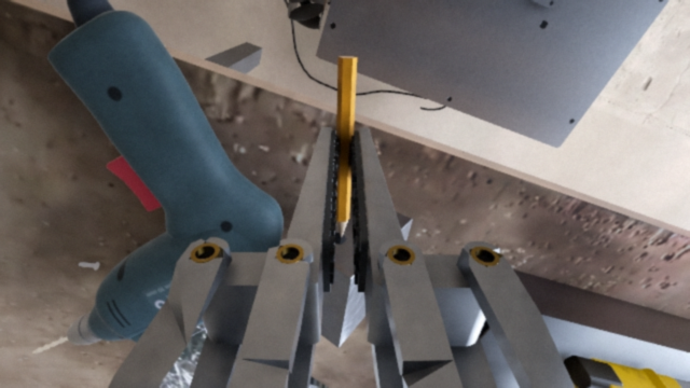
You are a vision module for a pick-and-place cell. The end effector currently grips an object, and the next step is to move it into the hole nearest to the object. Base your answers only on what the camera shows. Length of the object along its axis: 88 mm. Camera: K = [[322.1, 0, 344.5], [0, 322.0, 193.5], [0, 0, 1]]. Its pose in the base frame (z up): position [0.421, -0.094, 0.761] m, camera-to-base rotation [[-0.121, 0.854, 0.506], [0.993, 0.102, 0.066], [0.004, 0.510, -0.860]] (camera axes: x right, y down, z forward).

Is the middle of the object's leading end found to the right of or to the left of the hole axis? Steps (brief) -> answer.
Leading end at [341, 237], hole at [336, 238]
Gap along the axis ≈ 2.8 mm
Pushed straight in, it lands at [340, 241]
Its miss has a component of 4.9 px to the right
Scale that way ≈ 1.87 px/mm
Offset = 4.9 / 1.87 = 2.6 mm
Answer: Right
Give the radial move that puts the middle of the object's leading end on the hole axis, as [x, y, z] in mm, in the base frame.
[0.0, -2.4, -2.5]
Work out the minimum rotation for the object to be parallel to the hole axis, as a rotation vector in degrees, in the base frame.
[0, 2, -5]
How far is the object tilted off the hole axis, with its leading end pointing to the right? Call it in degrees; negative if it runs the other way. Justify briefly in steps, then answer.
Leading end at [341, 237]
50 mm back along its center line: [344, 147]
If it were straight, that would be at [354, 149]
The difference has a component of 10.0 px to the left
At about 2.22 px/mm, that's 10.0 / 2.22 = 4.5 mm
Its tail end leans asin(4.5 / 50) = 5° that way, so its leading end points to the right
Answer: 5
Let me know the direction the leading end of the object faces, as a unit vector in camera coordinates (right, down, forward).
[-0.03, 0.87, 0.48]
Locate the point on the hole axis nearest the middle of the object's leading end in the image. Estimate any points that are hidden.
[336, 233]
